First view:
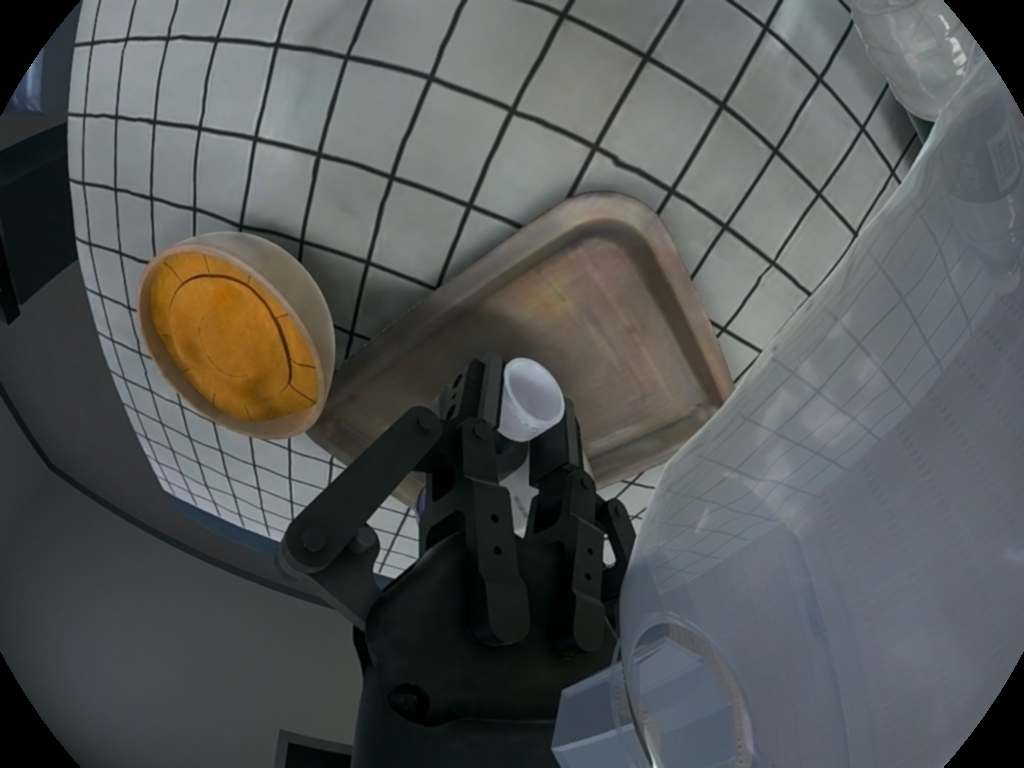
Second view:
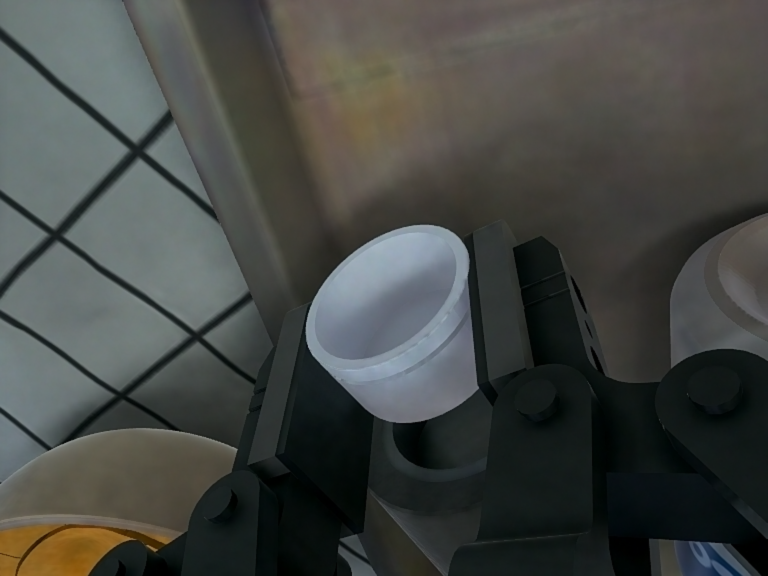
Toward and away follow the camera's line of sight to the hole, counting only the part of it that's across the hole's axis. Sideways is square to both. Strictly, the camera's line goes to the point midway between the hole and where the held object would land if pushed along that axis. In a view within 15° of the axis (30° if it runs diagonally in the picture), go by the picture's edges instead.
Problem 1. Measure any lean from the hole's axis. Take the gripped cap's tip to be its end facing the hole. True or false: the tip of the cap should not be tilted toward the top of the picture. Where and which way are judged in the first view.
True

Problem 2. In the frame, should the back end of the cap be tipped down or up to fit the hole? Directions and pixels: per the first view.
up

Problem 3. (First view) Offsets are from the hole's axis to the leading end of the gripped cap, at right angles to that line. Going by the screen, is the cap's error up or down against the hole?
The error is down on the screen.

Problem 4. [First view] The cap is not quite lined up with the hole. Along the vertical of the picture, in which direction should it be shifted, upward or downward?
Upward

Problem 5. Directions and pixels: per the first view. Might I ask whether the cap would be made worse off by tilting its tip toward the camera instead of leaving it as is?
No

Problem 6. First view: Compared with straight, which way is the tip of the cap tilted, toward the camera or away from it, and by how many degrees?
Away from the camera, 6°

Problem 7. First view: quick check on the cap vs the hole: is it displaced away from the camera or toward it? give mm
toward the camera, 2 mm
